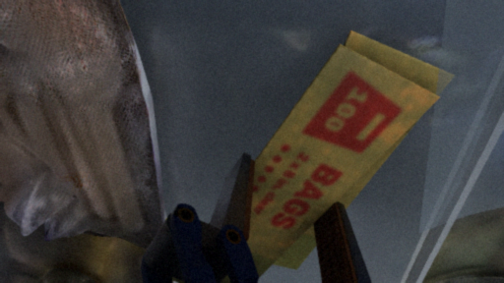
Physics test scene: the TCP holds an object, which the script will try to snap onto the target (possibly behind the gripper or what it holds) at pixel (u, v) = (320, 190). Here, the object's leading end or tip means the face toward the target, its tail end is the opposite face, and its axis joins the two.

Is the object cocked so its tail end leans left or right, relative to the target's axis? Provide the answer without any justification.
right

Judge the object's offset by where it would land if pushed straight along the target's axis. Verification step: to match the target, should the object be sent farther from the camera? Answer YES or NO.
YES

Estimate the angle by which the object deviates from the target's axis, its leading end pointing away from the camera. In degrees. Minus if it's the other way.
6.4

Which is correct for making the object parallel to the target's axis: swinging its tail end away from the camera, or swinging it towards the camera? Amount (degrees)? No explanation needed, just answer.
6.4° away

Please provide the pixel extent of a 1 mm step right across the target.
1.6

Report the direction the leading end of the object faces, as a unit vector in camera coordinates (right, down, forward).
[0.05, -0.52, 0.85]

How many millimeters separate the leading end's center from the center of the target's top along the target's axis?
21 mm

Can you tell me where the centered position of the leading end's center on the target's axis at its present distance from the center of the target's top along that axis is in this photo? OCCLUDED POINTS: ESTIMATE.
[322, 216]

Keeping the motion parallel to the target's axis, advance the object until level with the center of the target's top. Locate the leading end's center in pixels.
[276, 180]
